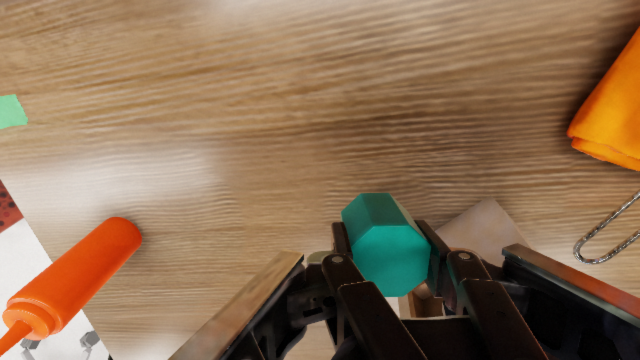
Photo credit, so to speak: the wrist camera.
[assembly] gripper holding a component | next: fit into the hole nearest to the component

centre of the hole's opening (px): [445, 303]
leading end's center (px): [404, 262]
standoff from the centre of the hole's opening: 37.2 mm
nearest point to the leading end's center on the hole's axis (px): [402, 261]
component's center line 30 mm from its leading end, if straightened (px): [365, 225]
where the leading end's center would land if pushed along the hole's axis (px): [448, 304]

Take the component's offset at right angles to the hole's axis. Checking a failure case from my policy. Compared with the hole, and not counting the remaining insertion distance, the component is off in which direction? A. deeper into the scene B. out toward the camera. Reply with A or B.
B

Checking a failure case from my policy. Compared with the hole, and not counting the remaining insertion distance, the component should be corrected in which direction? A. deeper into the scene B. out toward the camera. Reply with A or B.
A

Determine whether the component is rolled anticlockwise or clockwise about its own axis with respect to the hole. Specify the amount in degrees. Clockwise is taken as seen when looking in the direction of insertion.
anticlockwise, 11.3°

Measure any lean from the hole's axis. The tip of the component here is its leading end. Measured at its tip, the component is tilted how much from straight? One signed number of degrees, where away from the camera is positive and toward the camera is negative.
+1.6°

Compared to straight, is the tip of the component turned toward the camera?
No
